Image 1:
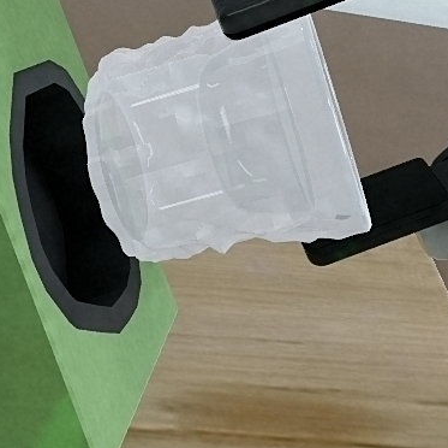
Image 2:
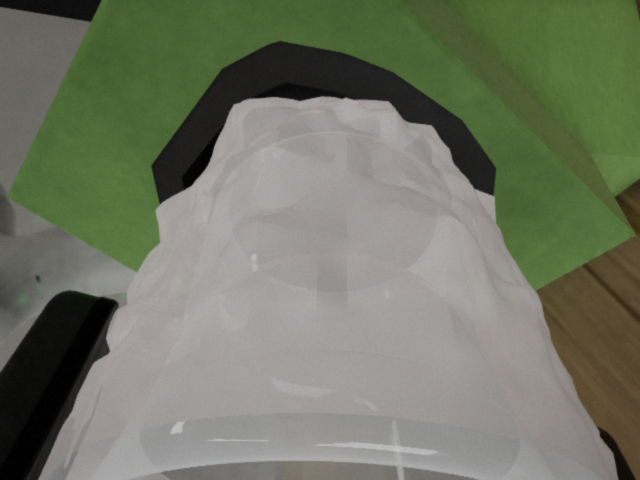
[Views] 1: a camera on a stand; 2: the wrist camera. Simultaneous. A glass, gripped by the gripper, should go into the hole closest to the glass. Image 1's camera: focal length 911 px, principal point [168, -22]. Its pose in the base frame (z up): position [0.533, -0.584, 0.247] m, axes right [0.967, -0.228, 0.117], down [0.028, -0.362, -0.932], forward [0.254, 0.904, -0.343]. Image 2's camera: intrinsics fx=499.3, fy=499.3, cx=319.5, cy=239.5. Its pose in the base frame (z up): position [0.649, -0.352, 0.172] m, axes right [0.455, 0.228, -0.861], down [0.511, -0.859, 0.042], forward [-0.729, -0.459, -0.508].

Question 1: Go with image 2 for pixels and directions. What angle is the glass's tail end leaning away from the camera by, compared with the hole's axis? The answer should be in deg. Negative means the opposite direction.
+1
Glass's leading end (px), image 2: [318, 222]
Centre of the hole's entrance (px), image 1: [77, 193]

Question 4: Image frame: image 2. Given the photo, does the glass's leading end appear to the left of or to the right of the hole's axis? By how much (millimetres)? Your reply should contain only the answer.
1.4 mm right
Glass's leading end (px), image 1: [116, 159]
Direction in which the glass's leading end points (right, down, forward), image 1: [-0.95, 0.29, 0.16]
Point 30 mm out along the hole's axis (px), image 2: [288, 337]
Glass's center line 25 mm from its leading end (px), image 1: [211, 133]
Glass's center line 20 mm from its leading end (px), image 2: [313, 306]
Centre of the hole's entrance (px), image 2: [310, 225]
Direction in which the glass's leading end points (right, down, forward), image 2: [0.03, -0.68, 0.73]

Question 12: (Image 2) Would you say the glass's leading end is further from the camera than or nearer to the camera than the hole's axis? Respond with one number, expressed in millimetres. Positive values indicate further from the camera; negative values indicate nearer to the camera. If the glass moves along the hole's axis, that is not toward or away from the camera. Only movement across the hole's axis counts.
-8.9
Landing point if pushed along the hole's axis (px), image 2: [324, 193]
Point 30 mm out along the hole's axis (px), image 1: [191, 152]
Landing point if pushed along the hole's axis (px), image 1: [82, 172]

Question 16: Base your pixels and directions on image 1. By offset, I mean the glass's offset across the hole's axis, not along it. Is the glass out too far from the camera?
Yes

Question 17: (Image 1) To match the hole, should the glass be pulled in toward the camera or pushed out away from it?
Pulled in
